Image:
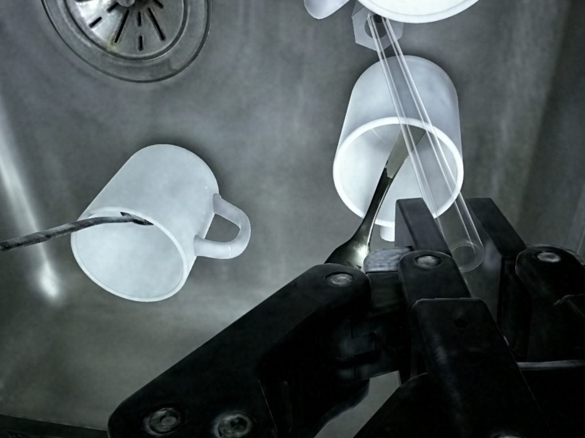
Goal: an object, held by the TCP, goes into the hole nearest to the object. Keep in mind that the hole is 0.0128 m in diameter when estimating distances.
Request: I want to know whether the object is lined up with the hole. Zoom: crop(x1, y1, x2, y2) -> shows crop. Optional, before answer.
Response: crop(320, 0, 420, 100)
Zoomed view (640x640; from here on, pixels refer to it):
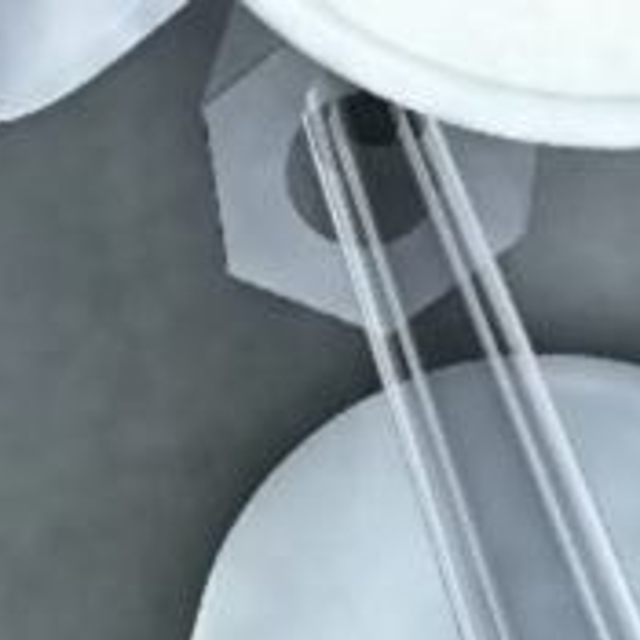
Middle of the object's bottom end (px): (365, 115)
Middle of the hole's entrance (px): (363, 171)
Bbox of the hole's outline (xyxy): [285, 92, 442, 248]
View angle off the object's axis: 16.4°
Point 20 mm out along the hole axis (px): (345, 257)
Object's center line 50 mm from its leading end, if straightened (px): (314, 343)
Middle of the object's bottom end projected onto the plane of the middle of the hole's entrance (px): (366, 111)
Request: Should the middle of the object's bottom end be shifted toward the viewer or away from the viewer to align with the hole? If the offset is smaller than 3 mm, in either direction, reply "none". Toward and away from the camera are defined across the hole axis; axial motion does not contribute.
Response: Away
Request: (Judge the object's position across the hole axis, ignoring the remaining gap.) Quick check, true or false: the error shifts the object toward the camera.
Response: True
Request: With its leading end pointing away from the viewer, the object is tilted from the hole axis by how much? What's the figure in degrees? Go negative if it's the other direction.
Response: +4.5
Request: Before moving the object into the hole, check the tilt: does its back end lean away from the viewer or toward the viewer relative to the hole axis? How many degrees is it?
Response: Toward, 4.5°
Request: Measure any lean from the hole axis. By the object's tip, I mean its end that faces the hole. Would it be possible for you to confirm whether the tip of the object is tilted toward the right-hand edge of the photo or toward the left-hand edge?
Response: It is tilted toward the left-hand edge.
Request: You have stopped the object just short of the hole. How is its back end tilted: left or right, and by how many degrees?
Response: Right, 9.0°
